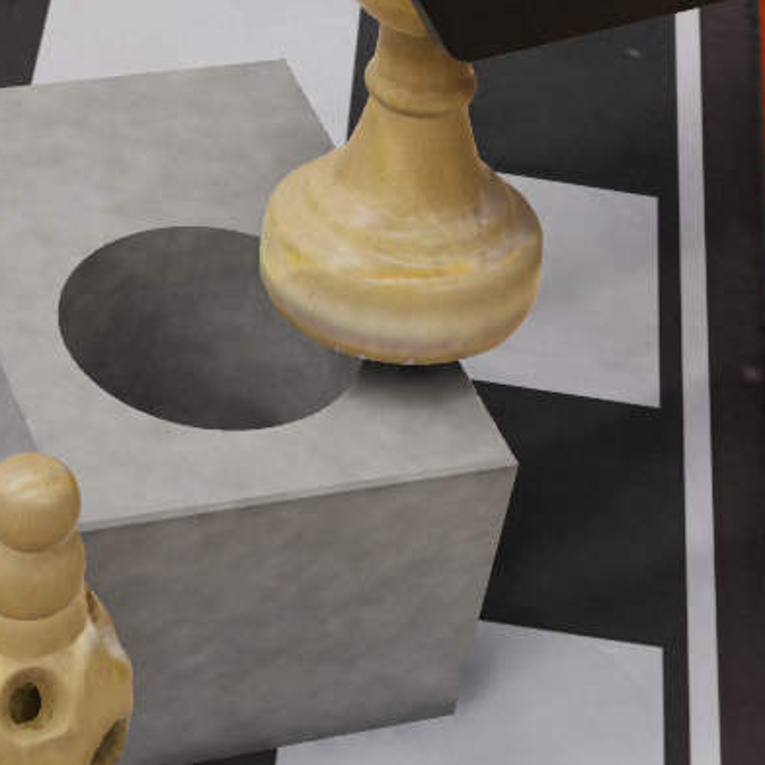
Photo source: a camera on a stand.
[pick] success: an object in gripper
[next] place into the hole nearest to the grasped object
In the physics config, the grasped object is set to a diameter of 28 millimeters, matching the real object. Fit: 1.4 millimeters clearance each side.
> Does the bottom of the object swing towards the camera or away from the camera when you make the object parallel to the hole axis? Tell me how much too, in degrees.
7 deg away
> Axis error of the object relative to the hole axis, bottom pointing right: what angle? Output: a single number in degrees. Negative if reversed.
4
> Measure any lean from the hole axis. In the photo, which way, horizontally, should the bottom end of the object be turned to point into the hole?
Left
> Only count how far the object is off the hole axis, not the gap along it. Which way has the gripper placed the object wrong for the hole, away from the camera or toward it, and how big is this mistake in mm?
Away from the camera, 6 mm.
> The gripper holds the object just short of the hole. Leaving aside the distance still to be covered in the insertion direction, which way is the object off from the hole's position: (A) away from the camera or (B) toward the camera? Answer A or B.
A
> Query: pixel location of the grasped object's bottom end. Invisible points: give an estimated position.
[396, 292]
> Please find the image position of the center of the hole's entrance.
[212, 325]
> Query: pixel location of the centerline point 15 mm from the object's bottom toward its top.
[412, 163]
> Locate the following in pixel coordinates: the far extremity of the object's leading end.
[408, 222]
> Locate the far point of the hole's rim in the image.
[233, 230]
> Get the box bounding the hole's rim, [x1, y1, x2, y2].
[58, 226, 365, 430]
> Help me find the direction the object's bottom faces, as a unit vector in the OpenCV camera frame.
[-0.08, 0.83, 0.56]
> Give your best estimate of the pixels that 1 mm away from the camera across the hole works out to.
6.5
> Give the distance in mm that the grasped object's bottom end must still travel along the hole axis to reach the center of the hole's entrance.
4 mm
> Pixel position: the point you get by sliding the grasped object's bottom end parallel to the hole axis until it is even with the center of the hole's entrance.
[390, 320]
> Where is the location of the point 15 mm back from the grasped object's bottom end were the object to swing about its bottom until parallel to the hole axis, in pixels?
[421, 175]
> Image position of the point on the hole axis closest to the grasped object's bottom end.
[217, 296]
